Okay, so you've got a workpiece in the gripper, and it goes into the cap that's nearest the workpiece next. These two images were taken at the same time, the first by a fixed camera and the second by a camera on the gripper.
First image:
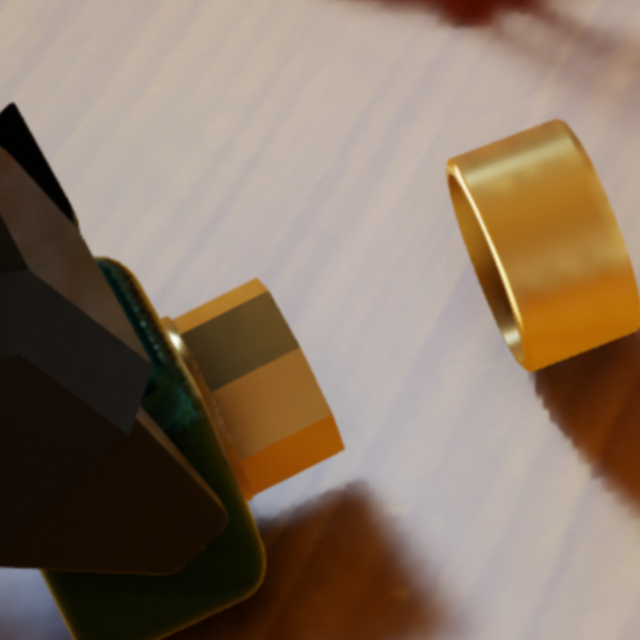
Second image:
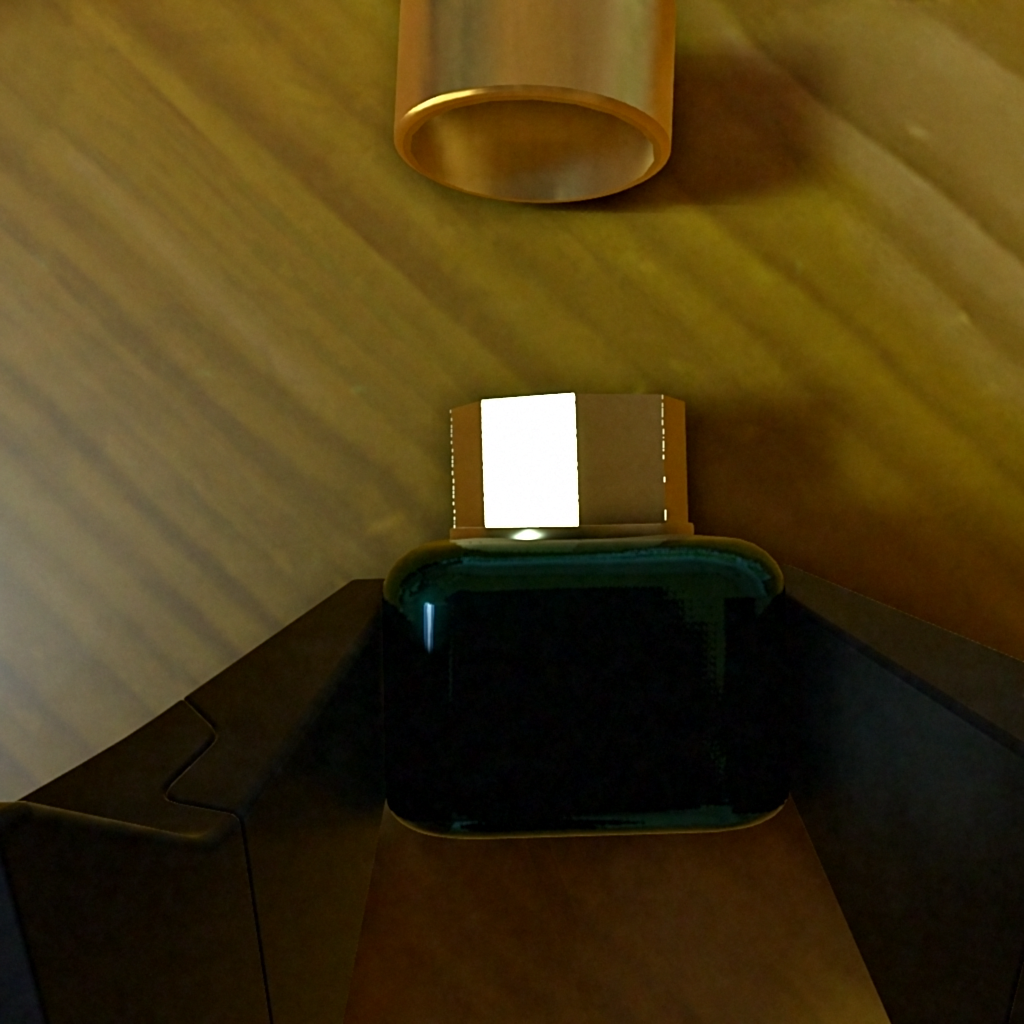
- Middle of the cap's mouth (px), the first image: (485, 267)
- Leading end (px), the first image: (303, 362)
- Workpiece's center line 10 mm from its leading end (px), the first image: (234, 394)
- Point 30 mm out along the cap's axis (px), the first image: (274, 347)
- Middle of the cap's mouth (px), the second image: (531, 155)
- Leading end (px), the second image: (567, 402)
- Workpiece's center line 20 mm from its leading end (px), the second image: (571, 584)
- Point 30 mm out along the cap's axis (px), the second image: (519, 424)
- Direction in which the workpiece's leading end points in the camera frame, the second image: [-0.02, -1.00, 0.01]
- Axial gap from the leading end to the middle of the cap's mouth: 27 mm
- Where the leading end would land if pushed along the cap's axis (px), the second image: (577, 158)
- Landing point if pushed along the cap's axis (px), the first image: (496, 288)
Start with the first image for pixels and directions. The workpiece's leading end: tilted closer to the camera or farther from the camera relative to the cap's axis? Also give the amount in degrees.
2° farther
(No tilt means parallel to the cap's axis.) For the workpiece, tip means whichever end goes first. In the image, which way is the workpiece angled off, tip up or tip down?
Tip up
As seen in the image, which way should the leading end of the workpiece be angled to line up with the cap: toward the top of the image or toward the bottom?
bottom
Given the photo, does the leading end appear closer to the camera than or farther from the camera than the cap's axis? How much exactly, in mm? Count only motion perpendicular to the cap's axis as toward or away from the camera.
4 mm closer
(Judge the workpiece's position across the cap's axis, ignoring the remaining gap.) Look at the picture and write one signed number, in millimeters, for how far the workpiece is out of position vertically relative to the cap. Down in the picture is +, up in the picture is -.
+3 mm
